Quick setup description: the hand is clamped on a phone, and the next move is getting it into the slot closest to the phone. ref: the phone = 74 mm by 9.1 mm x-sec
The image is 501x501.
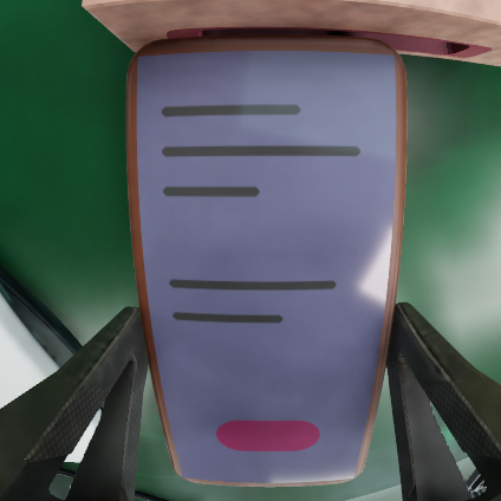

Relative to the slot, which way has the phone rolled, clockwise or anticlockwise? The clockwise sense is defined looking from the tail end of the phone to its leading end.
Anticlockwise

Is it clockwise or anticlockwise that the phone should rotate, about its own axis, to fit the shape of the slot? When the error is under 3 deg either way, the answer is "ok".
Clockwise

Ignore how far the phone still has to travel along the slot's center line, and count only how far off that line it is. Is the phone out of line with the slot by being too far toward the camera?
Yes

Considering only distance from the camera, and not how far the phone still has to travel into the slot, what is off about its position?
It is too close to the camera

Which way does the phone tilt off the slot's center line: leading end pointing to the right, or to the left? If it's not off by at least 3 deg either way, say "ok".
ok

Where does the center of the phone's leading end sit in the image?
(265, 36)

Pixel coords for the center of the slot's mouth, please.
(344, 38)

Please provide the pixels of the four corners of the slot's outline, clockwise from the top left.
(197, 29), (474, 46), (450, 55), (202, 44)

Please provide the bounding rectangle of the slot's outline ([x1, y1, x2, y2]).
[197, 29, 474, 55]

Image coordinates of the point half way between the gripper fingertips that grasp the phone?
(266, 322)

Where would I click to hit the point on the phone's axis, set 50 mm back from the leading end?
(266, 226)

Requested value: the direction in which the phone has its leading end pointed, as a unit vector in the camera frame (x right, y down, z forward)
[0.00, -0.99, -0.11]

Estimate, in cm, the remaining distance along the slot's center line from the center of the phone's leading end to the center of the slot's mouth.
0.1 cm

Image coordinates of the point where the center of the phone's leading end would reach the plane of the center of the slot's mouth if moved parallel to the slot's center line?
(265, 34)

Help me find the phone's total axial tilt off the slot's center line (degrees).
1.3 deg
